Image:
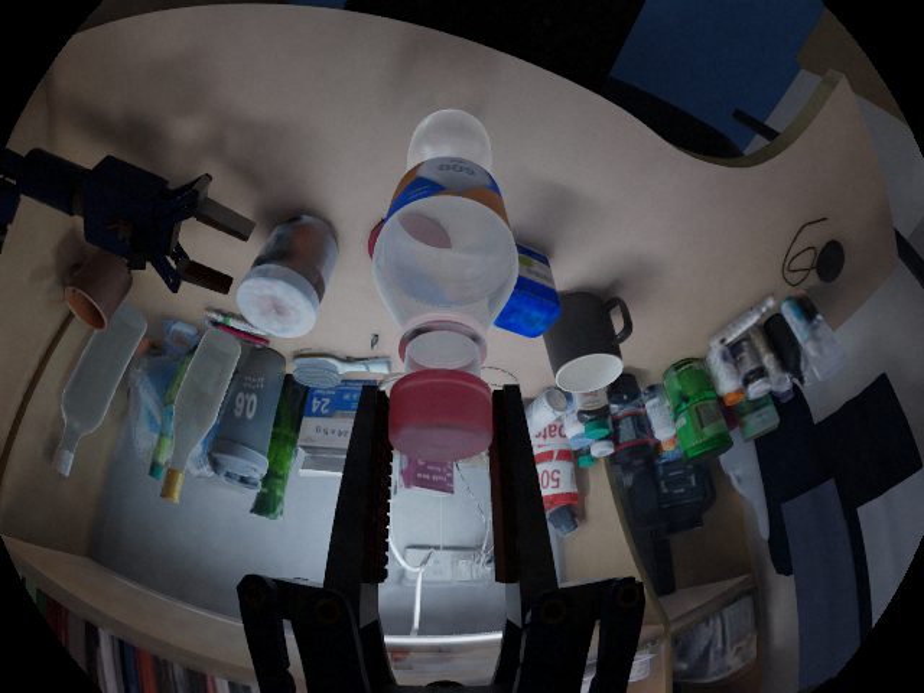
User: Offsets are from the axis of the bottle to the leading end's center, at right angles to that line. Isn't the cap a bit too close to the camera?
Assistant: Yes

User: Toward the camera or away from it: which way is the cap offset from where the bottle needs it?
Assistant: Toward
